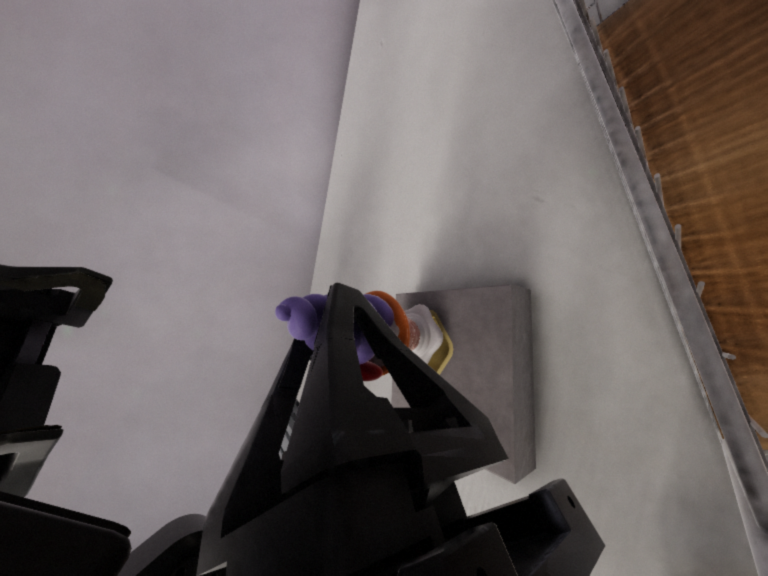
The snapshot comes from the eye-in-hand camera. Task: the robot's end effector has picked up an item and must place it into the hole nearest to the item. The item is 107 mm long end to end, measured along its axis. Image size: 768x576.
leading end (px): x=415, y=335
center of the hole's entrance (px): x=423, y=345
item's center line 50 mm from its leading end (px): x=364, y=334
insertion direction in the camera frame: [0.77, 0.12, 0.62]
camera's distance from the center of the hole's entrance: 19.1 cm
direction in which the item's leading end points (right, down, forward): [0.66, 0.15, 0.74]
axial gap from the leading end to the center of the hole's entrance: 0.008 m
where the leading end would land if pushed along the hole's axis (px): x=423, y=335

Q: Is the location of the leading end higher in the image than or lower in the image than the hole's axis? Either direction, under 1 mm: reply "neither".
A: higher

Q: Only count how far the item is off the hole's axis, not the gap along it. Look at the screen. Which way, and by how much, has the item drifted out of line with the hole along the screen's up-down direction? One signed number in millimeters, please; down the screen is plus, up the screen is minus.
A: -7 mm

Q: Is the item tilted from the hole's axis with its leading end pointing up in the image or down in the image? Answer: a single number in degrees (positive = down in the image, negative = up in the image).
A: 0

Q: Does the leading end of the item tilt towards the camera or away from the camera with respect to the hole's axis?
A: away

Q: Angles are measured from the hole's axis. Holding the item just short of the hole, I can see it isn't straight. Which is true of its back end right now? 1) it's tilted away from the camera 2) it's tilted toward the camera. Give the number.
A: 2
